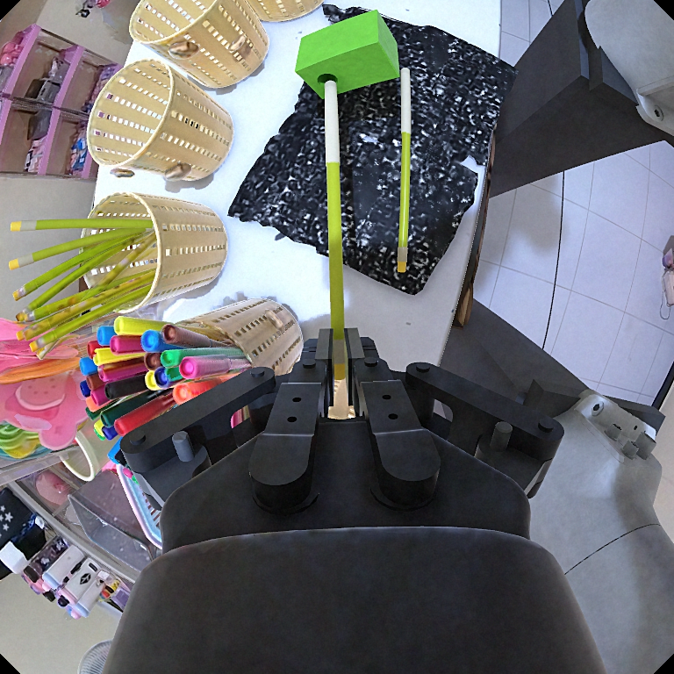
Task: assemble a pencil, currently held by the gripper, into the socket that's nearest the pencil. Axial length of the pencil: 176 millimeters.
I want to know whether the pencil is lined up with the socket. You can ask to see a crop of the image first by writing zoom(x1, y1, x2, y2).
zoom(290, 40, 390, 140)
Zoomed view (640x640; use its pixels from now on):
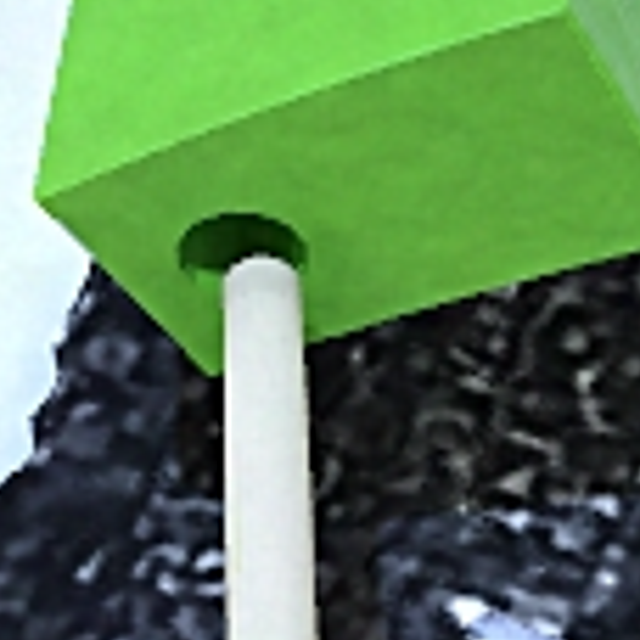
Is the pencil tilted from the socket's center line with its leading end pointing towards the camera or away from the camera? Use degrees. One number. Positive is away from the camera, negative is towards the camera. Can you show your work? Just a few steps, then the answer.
Leading end at (261, 273)
30 mm back along its center line: (268, 496)
If it were straight, that would be at (241, 490)
The difference has a component of 5.4 px away from the camera
At about 6.62 px/mm, that's 5.4 / 6.62 = 0.8 mm
Its rear end leans asin(0.8 / 30) = 2° that way, so its leading end points towards the camera
Answer: -2
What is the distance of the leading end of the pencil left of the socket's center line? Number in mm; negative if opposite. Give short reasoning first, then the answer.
Leading end at (261, 273), socket at (242, 256)
Gap along the axis ≈ 2.6 mm
Pushed straight in, it lands at (262, 256)
Its miss has a component of 20.4 px right
Scale that way ≈ 10.4 px/mm
Offset = 20.4 / 10.4 = 2.0 mm
Answer: -2.0
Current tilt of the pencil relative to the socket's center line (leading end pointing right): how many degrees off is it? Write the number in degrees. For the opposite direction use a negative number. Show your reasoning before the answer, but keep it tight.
Leading end at (261, 273)
30 mm back along its center line: (268, 496)
If it were straight, that would be at (241, 490)
The difference has a component of 26.8 px right
At about 11.22 px/mm, that's 26.8 / 11.22 = 2.4 mm
Its rear end leans asin(2.4 / 30) = 5° that way, so its leading end points left
Answer: -5
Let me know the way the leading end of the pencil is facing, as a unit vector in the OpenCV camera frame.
[-0.03, -1.00, -0.03]
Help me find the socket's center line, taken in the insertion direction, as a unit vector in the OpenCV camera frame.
[0.05, -1.00, 0.00]
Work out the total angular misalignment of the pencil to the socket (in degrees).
5
